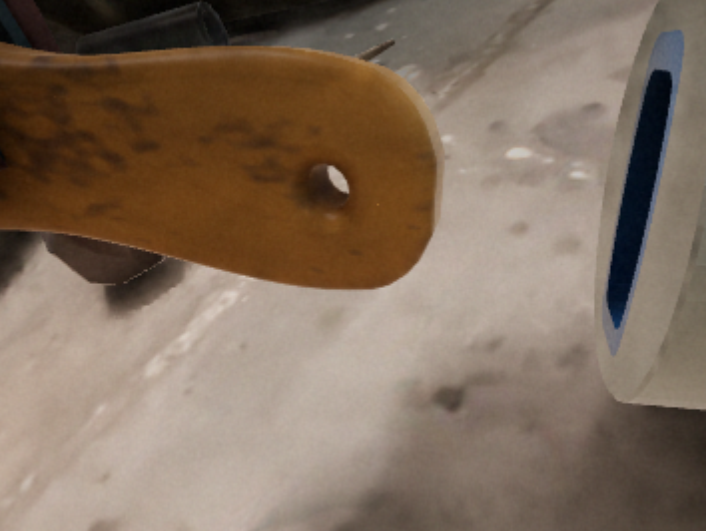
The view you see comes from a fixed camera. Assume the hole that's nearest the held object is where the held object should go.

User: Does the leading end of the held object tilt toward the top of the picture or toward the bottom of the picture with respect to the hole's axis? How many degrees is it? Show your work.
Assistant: Leading end at (439, 192)
50 mm back along its center line: (141, 156)
If it were straight, that would be at (147, 171)
The difference has a component of 15.1 px toward the top of the picture
At about 6.38 px/mm, that's 15.1 / 6.38 = 2.4 mm
Its back end leans asin(2.4 / 50) = 3° that way, so its leading end points toward the bottom of the picture
Final answer: 3 degrees down
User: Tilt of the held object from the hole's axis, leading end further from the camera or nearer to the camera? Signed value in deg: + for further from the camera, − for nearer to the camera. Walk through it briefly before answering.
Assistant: If it were straight, the held object would be seen about 98° from end-on
It's seen about 96° from end-on
Its back end leans 98 - 96 = 2° nearer to the camera, so its leading end points further from the camera
Final answer: 2
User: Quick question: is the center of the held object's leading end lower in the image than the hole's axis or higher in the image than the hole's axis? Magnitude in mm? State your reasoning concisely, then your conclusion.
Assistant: Leading end at (439, 192), hole at (633, 208)
Gap along the axis ≈ 32.1 mm
Pushed straight in, it lands at (633, 206)
Its miss has a component of 1.5 px toward the top of the picture
Scale that way ≈ 6.43 px/mm
Offset = 1.5 / 6.43 = 0.2 mm
Final answer: 0.2 mm higher
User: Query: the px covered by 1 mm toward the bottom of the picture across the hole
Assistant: 6.4
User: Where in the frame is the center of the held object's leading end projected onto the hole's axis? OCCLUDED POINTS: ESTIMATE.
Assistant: (439, 194)
